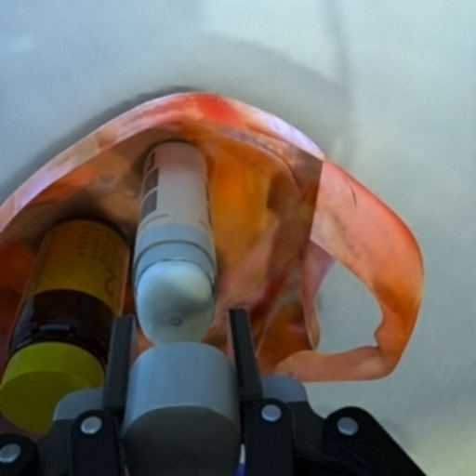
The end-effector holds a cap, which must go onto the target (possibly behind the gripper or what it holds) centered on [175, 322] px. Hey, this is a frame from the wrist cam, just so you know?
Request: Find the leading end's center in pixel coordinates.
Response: [183, 393]

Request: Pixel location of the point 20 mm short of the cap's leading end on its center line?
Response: [182, 454]

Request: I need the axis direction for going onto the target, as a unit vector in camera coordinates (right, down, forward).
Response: [-0.08, -0.57, 0.82]

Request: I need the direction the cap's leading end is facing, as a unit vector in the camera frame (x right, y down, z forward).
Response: [-0.07, -0.58, 0.81]

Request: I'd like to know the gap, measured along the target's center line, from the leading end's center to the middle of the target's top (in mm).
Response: 31.9 mm

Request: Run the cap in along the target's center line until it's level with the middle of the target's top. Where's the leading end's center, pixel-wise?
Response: [183, 319]

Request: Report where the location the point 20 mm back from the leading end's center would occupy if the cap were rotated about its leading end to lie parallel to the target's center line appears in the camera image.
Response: [183, 453]

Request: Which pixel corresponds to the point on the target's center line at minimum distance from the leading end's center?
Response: [173, 397]

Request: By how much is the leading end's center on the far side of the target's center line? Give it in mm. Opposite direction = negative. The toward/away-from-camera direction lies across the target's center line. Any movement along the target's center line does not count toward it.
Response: -1.7
